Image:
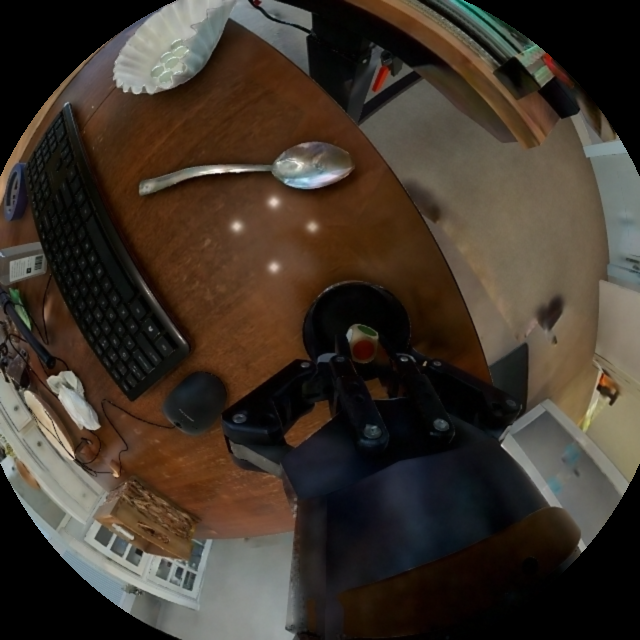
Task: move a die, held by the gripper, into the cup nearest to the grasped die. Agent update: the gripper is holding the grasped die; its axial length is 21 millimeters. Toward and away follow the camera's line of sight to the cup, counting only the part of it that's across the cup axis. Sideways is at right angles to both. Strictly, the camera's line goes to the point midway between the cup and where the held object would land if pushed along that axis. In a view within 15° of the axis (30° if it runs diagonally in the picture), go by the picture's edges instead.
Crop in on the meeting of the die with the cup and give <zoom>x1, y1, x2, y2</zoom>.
<zoom>250, 250, 460, 460</zoom>
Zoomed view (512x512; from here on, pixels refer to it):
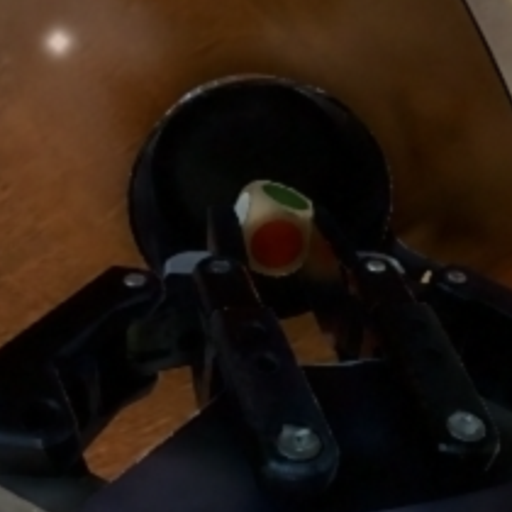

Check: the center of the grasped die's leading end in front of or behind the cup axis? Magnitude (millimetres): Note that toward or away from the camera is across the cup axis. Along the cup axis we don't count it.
0.4 mm behind

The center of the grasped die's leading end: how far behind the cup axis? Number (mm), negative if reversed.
+0.4

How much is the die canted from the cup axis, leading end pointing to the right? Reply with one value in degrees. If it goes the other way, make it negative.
+1

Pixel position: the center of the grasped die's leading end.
x=265, y=212

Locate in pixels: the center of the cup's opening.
x=264, y=209

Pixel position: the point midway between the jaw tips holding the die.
x=265, y=235

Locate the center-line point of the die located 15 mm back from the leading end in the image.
x=273, y=234

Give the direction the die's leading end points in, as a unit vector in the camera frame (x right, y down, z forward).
[0.01, -0.34, 0.94]

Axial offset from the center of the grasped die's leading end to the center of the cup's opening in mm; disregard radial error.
1.8 mm

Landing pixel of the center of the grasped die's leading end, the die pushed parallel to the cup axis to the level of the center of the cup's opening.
x=264, y=210

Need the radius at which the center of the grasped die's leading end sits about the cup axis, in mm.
0.5
